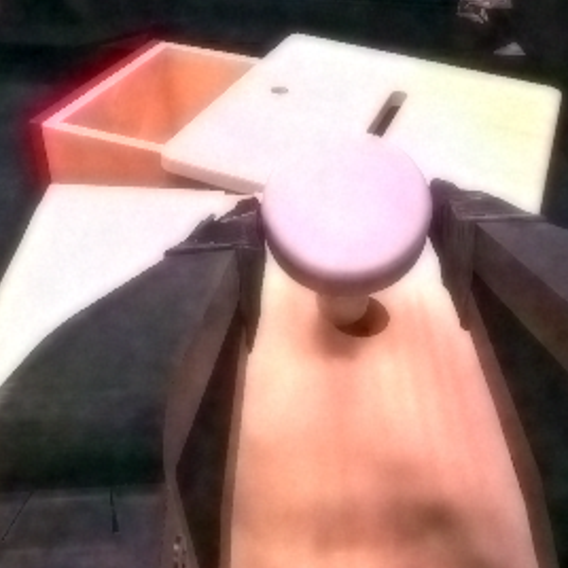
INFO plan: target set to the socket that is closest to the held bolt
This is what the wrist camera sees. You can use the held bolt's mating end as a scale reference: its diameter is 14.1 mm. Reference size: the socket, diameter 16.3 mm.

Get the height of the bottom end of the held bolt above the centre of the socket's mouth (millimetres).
4.6 mm
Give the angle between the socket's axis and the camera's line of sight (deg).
47°
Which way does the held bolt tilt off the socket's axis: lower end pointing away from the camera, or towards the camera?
away
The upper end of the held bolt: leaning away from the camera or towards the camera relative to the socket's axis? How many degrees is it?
towards, 27°
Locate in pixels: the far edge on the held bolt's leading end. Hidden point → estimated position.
[345, 276]
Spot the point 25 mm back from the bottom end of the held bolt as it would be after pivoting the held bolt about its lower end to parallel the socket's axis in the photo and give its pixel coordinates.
[352, 224]
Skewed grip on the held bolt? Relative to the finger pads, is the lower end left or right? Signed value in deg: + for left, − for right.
0
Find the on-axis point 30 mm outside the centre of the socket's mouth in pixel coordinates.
[372, 224]
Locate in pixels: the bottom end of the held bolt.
[341, 300]
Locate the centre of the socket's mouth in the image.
[358, 314]
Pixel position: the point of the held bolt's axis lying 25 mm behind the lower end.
[343, 261]
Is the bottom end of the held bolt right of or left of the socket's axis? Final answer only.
left
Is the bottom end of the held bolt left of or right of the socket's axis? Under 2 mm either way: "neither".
left
